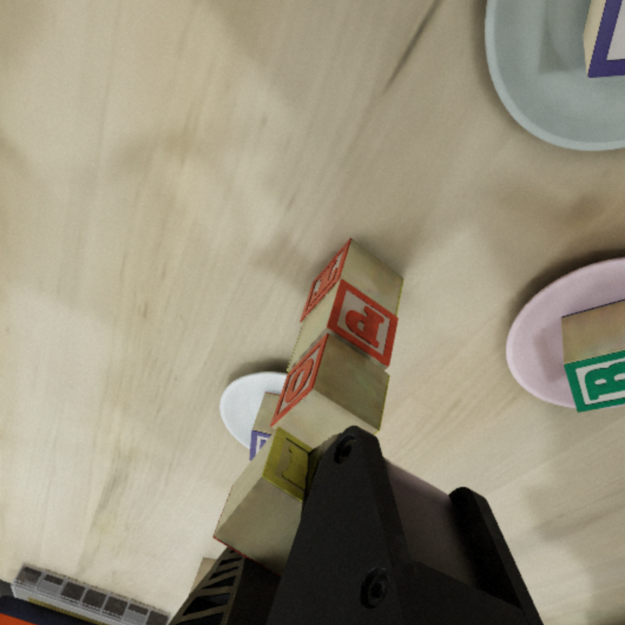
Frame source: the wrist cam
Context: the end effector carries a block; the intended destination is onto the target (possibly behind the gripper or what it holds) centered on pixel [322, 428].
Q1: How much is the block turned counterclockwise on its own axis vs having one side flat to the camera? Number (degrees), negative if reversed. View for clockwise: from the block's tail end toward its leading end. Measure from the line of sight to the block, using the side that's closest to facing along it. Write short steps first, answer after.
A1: Across its leading end, its midline runs from [254, 456] to [323, 500]
Square to the camera, that would run from [248, 468] to [330, 488]
So it's rolled about 22° clockwise
Answer: -22
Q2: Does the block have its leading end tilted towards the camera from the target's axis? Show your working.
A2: If it were straight, the block would be seen about 56° from end-on
It's seen about 35° from end-on
Its tail end leans 56 - 35 = 21° towards the camera, so its leading end points away from the camera
Answer: No
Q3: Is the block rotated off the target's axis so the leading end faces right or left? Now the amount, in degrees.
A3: 2° left
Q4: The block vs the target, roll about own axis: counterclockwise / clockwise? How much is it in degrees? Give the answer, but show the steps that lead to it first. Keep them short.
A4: Across its leading end, its midline runs from [254, 456] to [323, 500]
Matched to the target, that would run from [255, 455] to [322, 501]
So it's rolled about 2° counterclockwise
Answer: 2° counterclockwise
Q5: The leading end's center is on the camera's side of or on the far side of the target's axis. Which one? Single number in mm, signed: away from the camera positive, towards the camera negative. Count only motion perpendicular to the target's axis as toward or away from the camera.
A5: -0.1
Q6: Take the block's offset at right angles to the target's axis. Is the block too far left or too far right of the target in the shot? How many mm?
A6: Left, 6.8 mm
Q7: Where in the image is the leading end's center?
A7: [289, 478]
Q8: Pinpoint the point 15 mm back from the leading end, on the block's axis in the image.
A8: [283, 505]
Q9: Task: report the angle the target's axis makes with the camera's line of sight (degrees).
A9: 51
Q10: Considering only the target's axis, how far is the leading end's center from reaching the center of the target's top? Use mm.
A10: 25.3 mm
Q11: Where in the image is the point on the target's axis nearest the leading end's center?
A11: [308, 484]
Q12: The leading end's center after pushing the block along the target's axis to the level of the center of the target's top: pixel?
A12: [305, 423]
